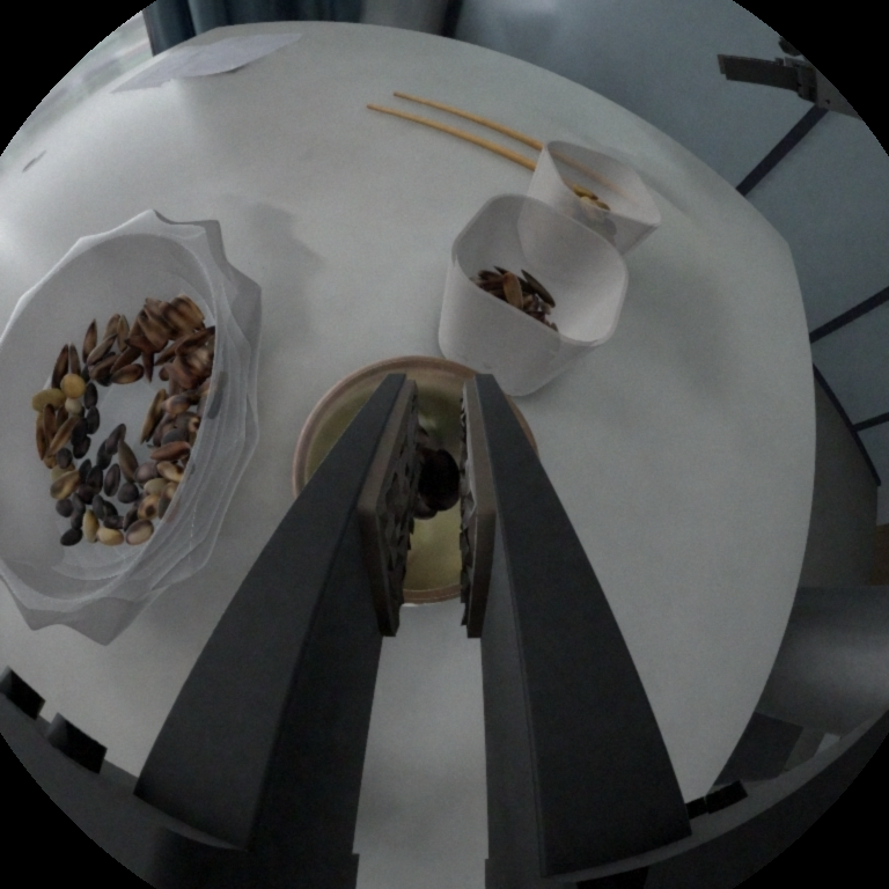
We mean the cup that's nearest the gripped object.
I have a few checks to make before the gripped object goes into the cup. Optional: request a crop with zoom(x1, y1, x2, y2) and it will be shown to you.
zoom(200, 180, 670, 650)
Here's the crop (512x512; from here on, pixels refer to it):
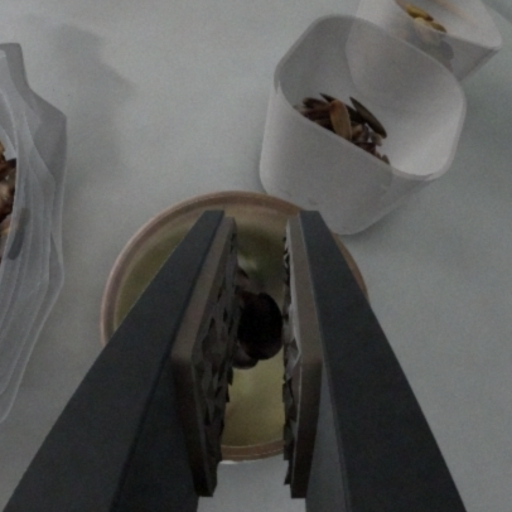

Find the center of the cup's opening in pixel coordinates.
(241, 318)

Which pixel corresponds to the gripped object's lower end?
(261, 326)

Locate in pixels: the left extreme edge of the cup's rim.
(109, 313)

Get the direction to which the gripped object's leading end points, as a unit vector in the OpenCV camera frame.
[-0.05, 0.07, 1.00]

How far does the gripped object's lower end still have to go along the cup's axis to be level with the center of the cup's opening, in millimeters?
Can't tell exactly when looking along the axis: probably 0 to 6 mm. A side view would settle it.

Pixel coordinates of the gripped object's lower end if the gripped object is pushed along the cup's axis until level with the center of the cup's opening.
(259, 328)

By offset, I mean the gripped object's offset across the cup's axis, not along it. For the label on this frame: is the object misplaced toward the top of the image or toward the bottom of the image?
Bottom

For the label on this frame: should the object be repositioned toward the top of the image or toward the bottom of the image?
Top

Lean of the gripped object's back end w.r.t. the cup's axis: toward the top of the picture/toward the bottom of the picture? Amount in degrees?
9° down
